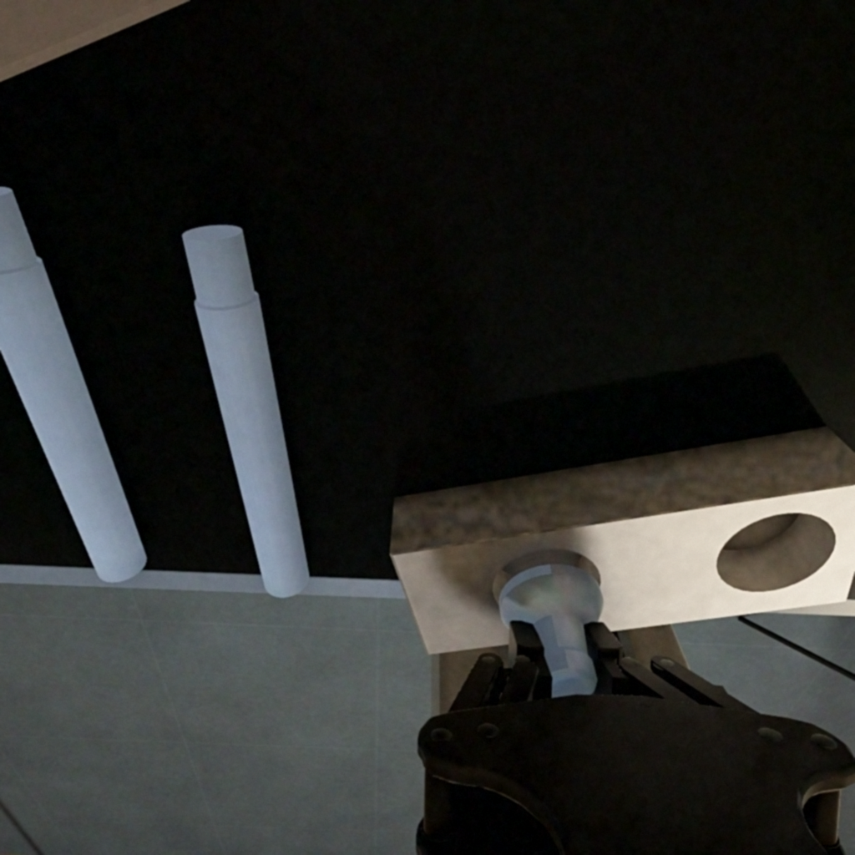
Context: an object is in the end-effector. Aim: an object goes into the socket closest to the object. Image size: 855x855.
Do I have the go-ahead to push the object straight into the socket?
Not yet. Move the object 3.8 mm closer to the camera. Then guide it straight in.
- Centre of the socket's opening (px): (546, 586)
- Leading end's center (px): (549, 599)
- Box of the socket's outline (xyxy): [492, 548, 600, 620]
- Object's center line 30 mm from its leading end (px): (566, 679)
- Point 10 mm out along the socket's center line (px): (551, 610)
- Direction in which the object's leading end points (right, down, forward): [0.01, -0.55, 0.83]
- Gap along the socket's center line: 2.7 mm
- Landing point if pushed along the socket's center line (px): (548, 593)
